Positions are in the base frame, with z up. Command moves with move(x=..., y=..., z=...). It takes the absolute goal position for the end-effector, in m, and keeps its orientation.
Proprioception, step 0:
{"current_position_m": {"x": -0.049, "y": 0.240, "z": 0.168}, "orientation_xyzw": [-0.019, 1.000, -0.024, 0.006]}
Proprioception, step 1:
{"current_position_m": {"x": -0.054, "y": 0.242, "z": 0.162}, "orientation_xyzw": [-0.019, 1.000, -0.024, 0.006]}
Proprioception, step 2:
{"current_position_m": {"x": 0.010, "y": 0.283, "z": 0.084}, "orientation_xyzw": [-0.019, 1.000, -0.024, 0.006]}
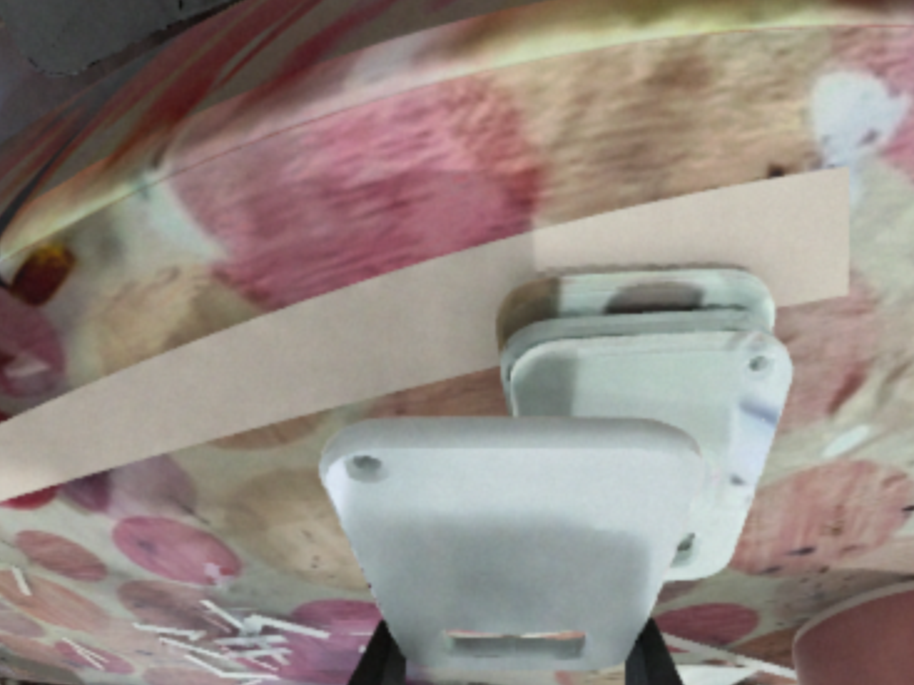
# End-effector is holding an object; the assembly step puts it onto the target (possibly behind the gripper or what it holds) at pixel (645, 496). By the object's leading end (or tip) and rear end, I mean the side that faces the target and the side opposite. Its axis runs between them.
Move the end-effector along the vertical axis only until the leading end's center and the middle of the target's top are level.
move(x=0.010, y=0.283, z=0.057)
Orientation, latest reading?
[-0.019, 1.000, -0.024, 0.006]
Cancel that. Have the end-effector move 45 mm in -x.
move(x=-0.035, y=0.283, z=0.084)
